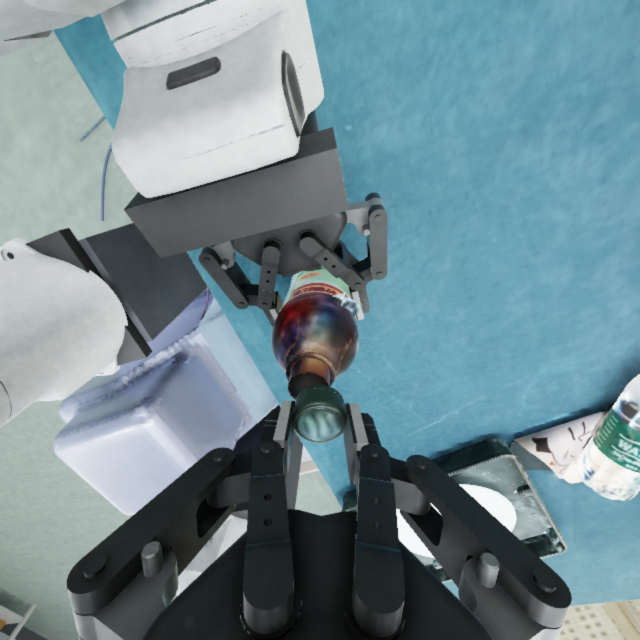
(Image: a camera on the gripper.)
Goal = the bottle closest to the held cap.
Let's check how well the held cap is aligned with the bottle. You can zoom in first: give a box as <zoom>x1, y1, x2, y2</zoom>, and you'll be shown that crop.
<zoom>260, 340, 370, 450</zoom>
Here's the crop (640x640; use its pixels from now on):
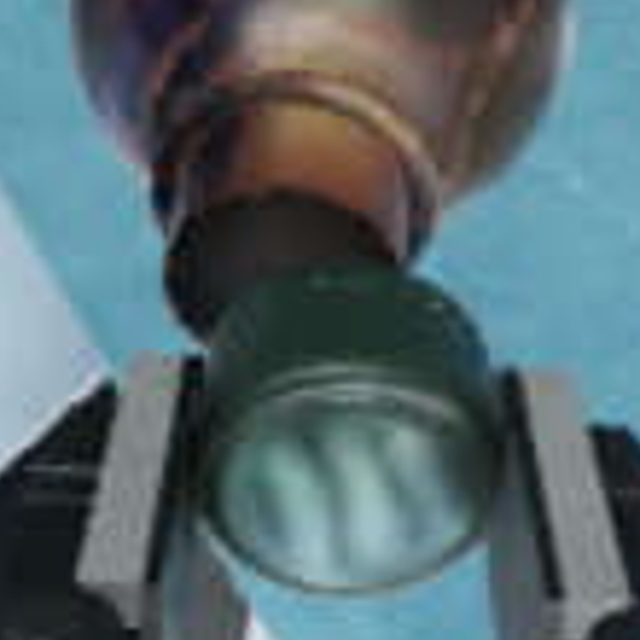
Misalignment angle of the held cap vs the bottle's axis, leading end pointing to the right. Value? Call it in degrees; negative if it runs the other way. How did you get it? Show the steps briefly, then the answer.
Leading end at (348, 376)
10 mm back along its center line: (348, 449)
If it were straight, that would be at (342, 450)
The difference has a component of 5.7 px to the right
At about 10.67 px/mm, that's 5.7 / 10.67 = 0.5 mm
Its back end leans asin(0.5 / 10) = 3° that way, so its leading end points to the left
=> -3
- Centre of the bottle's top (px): (282, 282)
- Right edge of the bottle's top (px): (404, 295)
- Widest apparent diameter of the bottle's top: 243 px
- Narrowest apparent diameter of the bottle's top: 190 px
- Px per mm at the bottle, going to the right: 9.6
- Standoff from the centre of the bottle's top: 11.1 mm
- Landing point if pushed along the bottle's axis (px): (354, 302)
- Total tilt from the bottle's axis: 3°
